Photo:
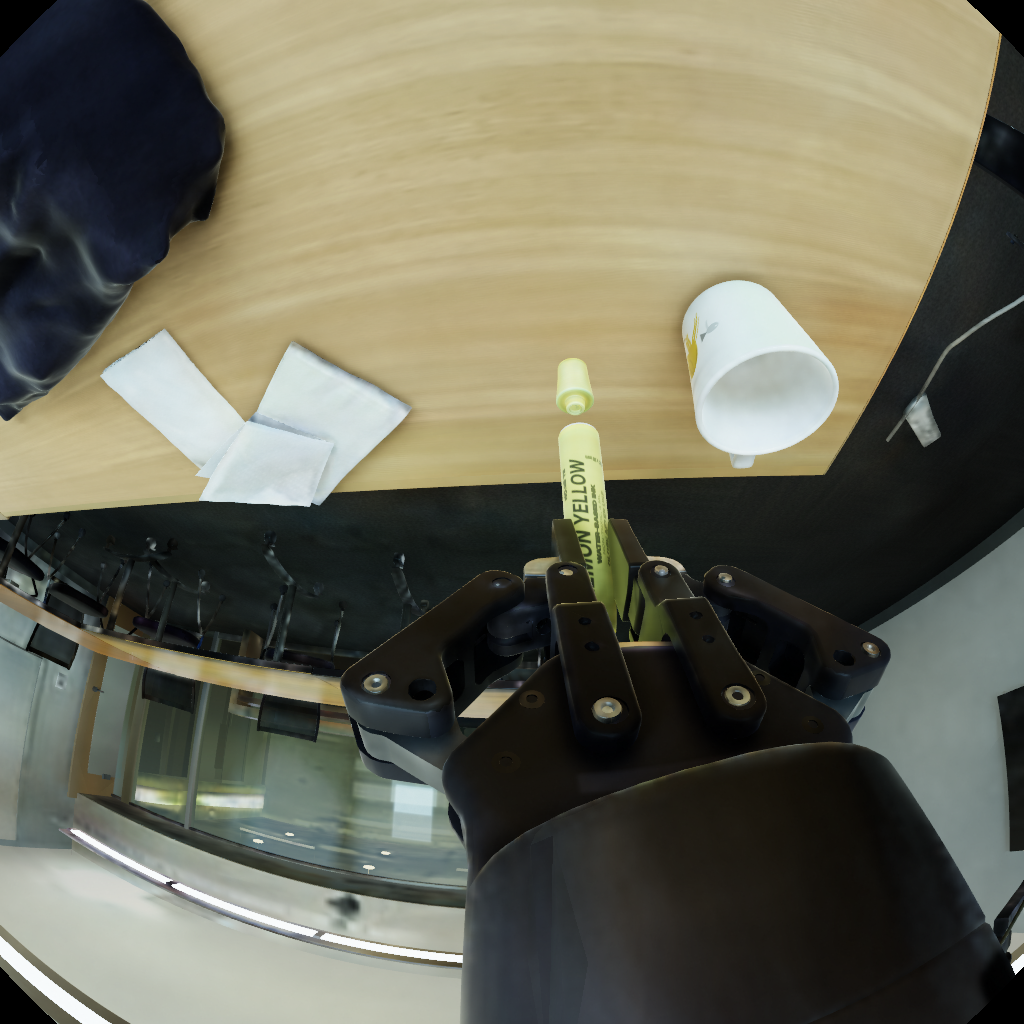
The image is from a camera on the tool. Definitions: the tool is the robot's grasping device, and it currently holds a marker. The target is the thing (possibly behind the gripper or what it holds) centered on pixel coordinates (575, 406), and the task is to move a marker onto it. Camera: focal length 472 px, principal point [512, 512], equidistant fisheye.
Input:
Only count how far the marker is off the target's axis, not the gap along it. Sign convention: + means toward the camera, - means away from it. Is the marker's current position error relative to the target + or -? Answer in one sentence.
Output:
The error is +.
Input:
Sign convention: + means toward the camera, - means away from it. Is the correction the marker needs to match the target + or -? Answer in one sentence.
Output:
The correction is -.
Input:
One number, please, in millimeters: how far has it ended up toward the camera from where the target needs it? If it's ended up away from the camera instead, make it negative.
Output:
+2.5 mm
